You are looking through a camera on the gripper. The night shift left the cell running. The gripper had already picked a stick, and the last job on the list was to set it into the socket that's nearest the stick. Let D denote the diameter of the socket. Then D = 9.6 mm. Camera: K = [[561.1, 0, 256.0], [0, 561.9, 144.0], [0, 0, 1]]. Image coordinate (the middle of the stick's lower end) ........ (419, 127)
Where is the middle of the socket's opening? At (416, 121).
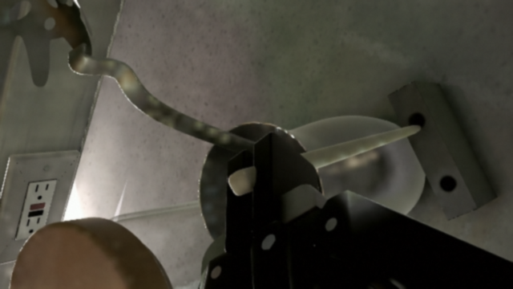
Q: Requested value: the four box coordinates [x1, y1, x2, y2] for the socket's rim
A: [409, 113, 424, 128]
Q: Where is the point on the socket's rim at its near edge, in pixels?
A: (424, 120)
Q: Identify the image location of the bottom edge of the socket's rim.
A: (417, 128)
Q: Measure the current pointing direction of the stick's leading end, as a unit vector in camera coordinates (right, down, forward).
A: [0.47, -0.09, 0.88]
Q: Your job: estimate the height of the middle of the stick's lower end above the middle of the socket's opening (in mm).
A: 2.3 mm
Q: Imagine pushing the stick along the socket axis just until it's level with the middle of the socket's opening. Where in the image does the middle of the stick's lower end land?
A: (420, 127)
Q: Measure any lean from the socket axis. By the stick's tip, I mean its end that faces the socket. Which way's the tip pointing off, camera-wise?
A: Away from the camera.
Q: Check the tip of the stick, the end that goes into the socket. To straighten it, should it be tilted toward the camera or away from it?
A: Toward the camera
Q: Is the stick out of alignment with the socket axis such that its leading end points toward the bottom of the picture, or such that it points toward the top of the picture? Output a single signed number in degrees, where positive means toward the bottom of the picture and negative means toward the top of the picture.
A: -3
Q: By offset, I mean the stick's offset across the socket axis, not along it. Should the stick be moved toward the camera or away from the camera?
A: away from the camera
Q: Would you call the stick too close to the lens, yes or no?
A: Yes
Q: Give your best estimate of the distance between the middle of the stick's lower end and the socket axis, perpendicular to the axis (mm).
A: 4.8 mm
